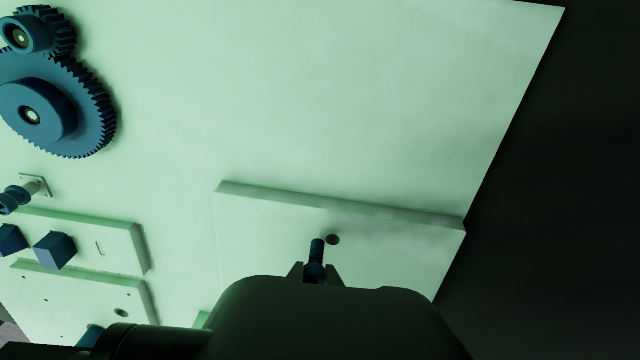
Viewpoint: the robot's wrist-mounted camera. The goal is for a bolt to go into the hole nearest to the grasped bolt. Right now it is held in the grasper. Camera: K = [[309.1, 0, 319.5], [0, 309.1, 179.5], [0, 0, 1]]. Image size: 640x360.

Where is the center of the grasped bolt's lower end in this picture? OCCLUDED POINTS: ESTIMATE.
(317, 242)

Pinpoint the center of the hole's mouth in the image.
(332, 239)

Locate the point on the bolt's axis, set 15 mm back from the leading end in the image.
(315, 261)

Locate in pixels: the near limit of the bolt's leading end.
(318, 237)

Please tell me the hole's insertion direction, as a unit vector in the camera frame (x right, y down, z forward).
[0.11, -0.54, 0.83]

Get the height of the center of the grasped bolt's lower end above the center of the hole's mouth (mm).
4.0

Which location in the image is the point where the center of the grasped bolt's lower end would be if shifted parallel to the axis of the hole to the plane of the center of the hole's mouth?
(318, 237)

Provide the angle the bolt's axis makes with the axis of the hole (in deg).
3
